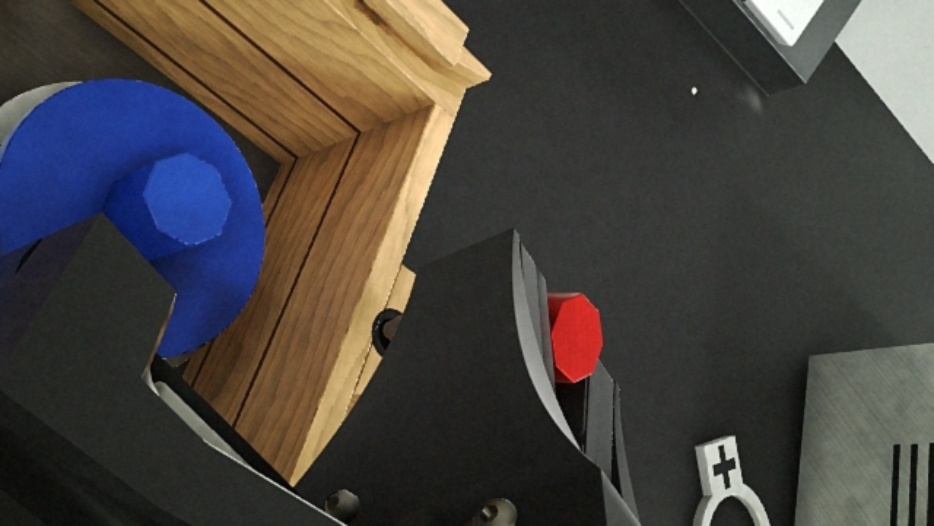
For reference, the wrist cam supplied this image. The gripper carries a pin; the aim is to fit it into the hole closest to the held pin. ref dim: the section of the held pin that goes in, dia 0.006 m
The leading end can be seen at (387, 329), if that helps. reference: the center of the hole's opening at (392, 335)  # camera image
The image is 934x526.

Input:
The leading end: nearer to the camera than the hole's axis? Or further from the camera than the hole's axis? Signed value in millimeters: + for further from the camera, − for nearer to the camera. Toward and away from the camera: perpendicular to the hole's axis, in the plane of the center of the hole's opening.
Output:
-4.0
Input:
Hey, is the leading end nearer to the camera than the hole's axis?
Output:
yes
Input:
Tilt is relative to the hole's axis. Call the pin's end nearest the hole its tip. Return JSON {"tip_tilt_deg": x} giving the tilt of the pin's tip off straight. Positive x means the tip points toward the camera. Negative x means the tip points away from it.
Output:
{"tip_tilt_deg": 2}
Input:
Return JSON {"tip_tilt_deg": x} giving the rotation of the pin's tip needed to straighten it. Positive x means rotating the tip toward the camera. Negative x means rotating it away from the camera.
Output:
{"tip_tilt_deg": -2}
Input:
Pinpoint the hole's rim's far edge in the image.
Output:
(405, 332)
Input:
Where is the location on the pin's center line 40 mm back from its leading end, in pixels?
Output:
(549, 336)
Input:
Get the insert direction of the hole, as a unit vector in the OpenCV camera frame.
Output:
[-0.70, 0.16, 0.70]
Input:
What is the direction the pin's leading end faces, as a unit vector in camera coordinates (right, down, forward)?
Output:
[-0.75, 0.01, 0.67]
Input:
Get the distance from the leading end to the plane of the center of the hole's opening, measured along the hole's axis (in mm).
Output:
3.4 mm
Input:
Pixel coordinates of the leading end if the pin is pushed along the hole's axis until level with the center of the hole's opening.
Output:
(376, 331)
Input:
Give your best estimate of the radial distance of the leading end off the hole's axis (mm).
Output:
4.2 mm
